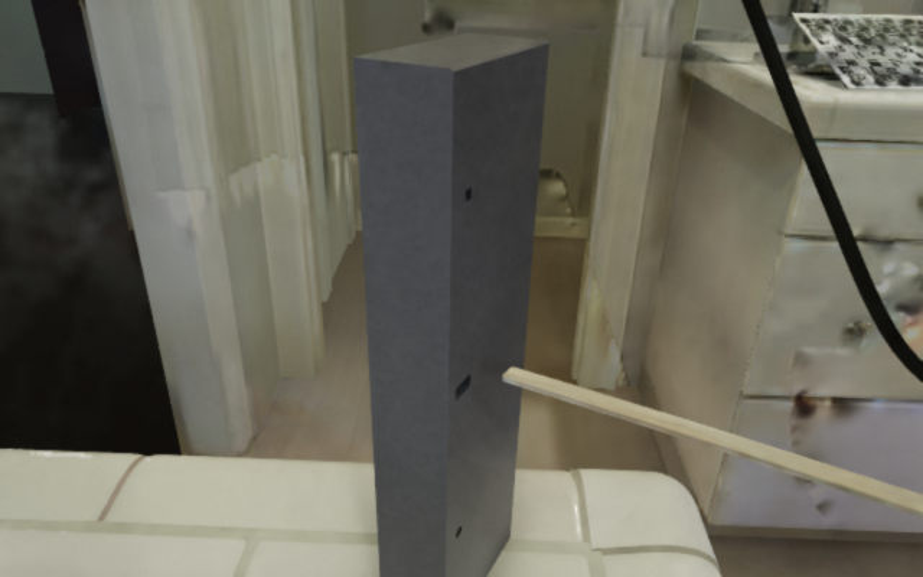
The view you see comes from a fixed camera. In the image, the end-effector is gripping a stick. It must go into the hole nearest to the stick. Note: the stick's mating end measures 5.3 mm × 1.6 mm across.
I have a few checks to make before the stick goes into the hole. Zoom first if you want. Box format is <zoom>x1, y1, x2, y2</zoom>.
<zoom>400, 230, 660, 490</zoom>
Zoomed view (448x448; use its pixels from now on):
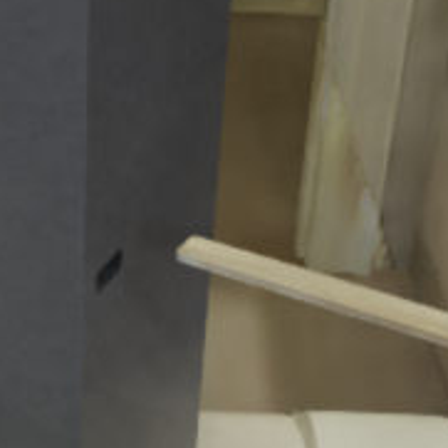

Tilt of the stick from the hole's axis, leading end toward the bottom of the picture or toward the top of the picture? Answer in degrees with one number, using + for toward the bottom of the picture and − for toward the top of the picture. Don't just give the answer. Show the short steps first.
Leading end at (183, 247)
20 mm back along its center line: (347, 302)
If it were straight, that would be at (348, 300)
The difference has a component of 3.0 px toward the bottom of the picture
At about 9.14 px/mm, that's 3.0 / 9.14 = 0.3 mm
Its rear end leans asin(0.3 / 20) = 1° that way, so its leading end points toward the top of the picture
Answer: -1

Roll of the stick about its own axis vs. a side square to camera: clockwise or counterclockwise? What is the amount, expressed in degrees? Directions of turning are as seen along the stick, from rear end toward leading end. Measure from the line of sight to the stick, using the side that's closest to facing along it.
Counterclockwise, 31°

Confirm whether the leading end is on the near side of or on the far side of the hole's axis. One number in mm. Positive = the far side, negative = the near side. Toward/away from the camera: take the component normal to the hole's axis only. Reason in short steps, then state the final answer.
Leading end at (183, 247), hole at (108, 271)
Gap along the axis ≈ 10.9 mm
Pushed straight in, it lands at (102, 221)
Its miss has a component of 21.9 px to the near side
Scale that way ≈ 3.07 px/mm
Offset = 21.9 / 3.07 = 7.1 mm
Answer: -7.1
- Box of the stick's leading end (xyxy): [173, 233, 193, 261]
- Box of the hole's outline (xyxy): [95, 248, 121, 294]
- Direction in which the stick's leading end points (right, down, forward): [-0.87, -0.25, 0.41]
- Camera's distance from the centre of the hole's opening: 14.6 cm
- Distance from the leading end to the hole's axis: 9.1 mm
